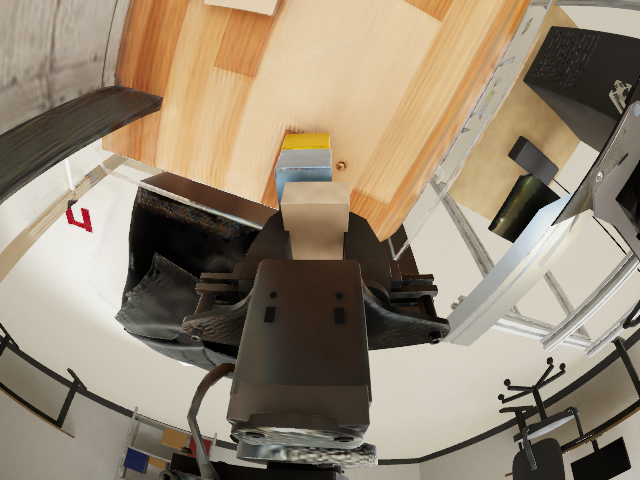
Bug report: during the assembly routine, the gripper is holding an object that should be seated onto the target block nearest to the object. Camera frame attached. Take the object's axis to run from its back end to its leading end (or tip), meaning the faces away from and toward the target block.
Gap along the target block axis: 7.0 mm
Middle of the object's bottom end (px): (319, 227)
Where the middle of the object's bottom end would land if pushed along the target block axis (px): (319, 219)
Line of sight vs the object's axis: 46.0 degrees

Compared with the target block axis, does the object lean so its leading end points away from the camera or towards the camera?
Towards

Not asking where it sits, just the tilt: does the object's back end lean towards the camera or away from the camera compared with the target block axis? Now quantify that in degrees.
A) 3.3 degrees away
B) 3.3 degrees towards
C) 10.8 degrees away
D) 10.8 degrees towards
C
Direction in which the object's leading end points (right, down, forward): [0.03, -0.75, 0.66]
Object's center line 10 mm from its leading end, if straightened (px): (318, 238)
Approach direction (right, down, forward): [0.03, -0.61, 0.79]
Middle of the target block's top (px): (305, 219)
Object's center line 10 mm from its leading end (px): (318, 241)
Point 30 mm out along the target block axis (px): (301, 255)
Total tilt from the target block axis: 10.8 degrees
